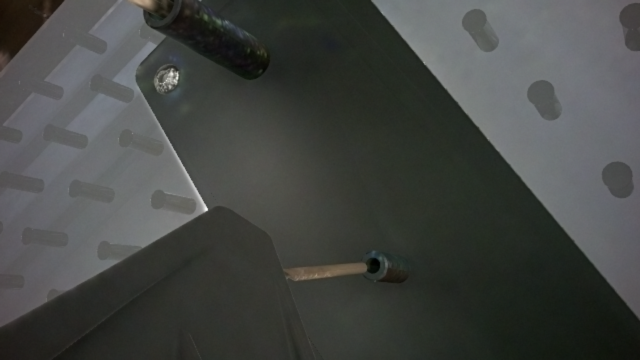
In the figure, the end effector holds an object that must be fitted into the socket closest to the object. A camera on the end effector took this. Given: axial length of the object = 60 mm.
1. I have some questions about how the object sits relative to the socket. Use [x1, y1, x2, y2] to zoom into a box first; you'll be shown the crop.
[280, 210, 400, 330]
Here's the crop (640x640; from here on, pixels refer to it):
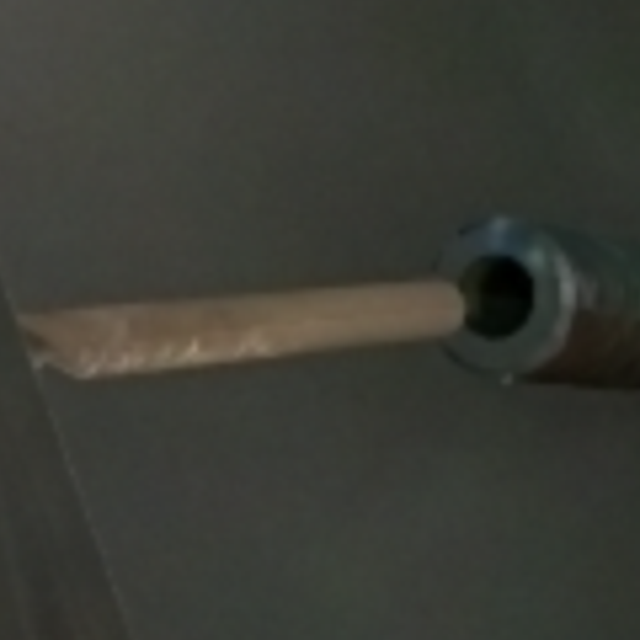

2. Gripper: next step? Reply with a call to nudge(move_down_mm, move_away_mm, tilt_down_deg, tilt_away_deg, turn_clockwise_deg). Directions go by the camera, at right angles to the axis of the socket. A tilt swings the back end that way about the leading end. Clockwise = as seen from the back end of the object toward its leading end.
nudge(-0.8, -1.9, -5, 1, 0)
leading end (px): (440, 308)
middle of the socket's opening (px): (495, 296)
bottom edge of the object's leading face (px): (437, 336)
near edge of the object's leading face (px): (467, 311)
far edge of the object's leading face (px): (414, 304)
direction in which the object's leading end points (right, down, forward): [0.45, 0.08, 0.89]

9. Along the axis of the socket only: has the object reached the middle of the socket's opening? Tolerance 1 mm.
yes
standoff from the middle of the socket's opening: 0.08 cm
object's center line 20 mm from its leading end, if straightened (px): (210, 275)
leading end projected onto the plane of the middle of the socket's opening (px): (448, 309)
